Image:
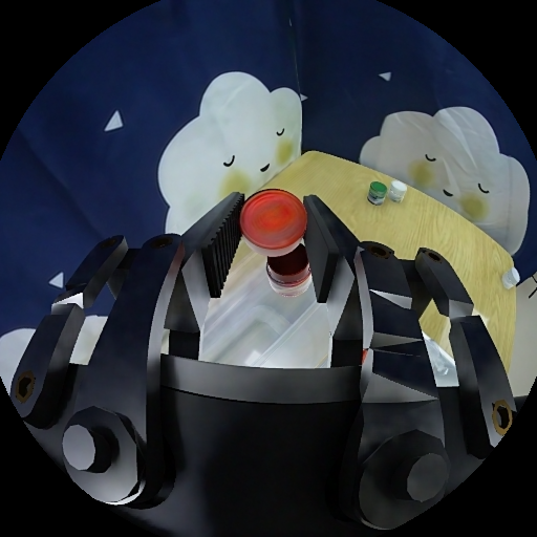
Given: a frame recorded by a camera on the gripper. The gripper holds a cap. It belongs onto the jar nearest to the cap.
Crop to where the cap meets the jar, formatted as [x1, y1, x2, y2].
[220, 170, 340, 290]
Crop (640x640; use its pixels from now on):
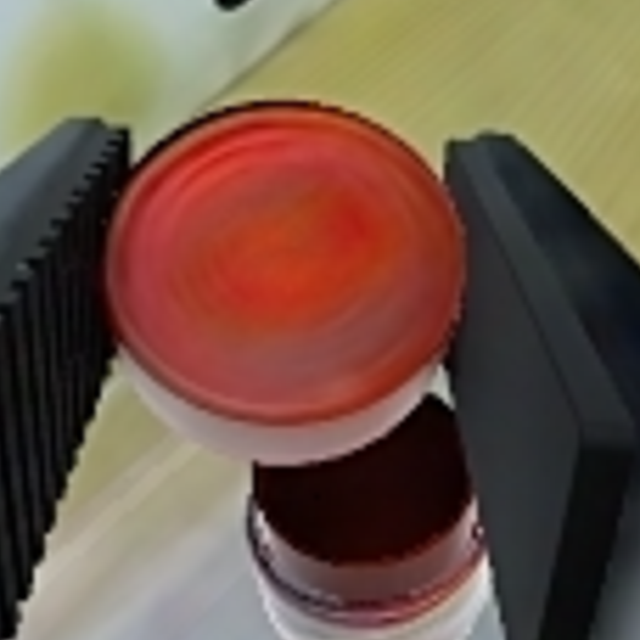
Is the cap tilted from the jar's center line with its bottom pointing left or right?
Left
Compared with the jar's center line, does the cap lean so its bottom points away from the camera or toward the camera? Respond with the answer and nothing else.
Away
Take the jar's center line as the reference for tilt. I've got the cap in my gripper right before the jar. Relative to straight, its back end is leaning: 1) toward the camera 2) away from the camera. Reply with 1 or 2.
1
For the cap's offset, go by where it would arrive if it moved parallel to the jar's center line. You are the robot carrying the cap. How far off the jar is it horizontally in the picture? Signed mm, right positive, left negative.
-6.3 mm
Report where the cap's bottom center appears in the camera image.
[281, 302]
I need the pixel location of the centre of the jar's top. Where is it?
[363, 466]
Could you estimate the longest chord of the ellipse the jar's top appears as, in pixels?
228 px
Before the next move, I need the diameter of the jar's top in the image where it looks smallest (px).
191 px
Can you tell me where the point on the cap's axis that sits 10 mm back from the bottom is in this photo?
[281, 255]
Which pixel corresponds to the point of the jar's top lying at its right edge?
[477, 450]
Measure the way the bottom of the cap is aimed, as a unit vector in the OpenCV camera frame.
[0.02, 0.22, 0.97]
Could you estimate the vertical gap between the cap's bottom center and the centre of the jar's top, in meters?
0.0311 m
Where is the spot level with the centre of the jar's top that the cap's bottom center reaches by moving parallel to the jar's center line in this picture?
[312, 471]
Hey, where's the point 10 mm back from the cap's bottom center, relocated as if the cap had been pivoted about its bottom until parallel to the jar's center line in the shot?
[268, 230]
